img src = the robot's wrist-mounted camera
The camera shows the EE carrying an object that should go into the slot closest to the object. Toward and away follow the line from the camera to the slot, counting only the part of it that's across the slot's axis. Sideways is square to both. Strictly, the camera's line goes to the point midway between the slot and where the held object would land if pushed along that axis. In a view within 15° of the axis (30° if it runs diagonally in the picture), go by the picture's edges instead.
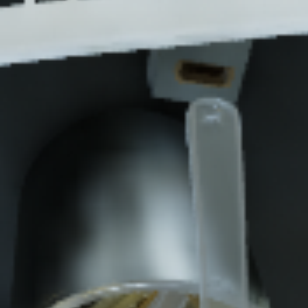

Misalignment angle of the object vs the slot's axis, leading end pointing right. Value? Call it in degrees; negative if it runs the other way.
+7
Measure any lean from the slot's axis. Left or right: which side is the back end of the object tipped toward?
Left
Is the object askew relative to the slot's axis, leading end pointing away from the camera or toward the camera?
Toward
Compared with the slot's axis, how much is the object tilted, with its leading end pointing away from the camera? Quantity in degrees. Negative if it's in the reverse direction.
-2
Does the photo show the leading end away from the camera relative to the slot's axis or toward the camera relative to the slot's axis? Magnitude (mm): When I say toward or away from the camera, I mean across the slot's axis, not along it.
Away, 1.8 mm
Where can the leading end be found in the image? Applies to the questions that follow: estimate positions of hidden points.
(211, 101)
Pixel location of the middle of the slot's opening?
(204, 74)
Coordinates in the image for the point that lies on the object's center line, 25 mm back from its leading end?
(213, 134)
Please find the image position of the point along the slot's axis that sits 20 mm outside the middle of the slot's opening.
(210, 94)
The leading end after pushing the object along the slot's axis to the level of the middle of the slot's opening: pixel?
(204, 79)
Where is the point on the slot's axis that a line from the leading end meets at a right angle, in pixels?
(211, 97)
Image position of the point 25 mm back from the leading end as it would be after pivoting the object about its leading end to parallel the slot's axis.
(219, 129)
